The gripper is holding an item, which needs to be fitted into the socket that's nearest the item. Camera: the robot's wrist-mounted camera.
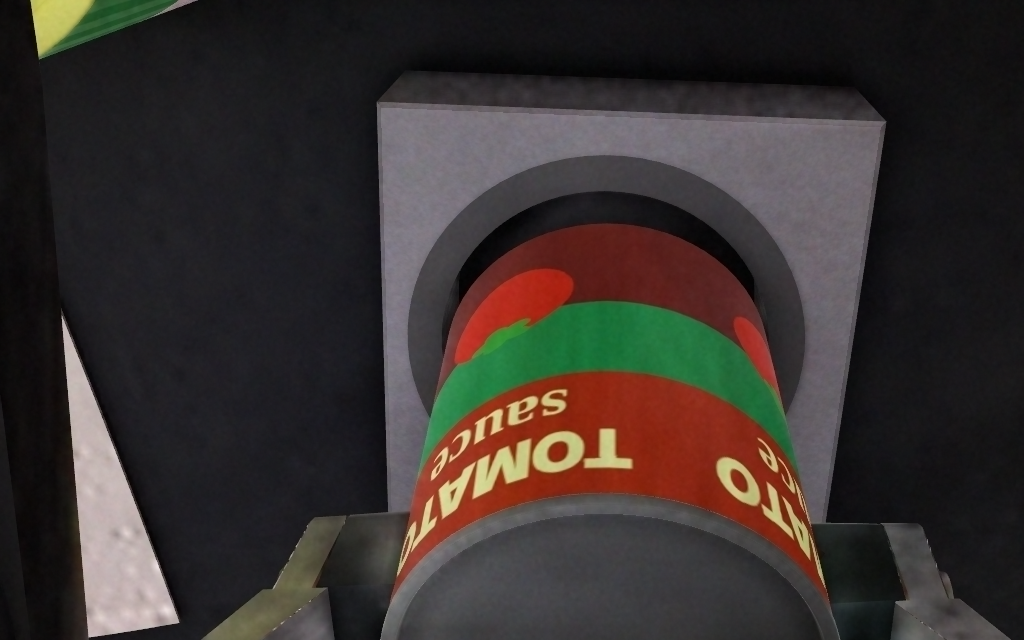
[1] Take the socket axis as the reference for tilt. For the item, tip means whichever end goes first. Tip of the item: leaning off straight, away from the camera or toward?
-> Toward
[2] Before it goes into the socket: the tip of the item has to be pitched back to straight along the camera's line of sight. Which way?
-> Away from the lens
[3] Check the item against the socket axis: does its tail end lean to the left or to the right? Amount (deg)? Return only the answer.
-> Right, 1°
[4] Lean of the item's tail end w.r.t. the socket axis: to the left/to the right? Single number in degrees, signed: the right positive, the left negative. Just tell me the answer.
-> 1
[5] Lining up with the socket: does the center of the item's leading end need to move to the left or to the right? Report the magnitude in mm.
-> Left, 0.6 mm
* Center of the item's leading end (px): [605, 366]
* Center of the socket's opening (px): [603, 348]
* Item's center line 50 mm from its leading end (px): [606, 536]
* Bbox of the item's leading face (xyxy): [447, 222, 767, 490]
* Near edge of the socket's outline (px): [608, 191]
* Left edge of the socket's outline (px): [441, 342]
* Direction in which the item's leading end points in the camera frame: [0.07, -0.51, 0.86]
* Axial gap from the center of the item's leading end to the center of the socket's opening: 8.4 mm
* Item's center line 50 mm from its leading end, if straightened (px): [601, 501]
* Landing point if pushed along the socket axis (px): [605, 348]
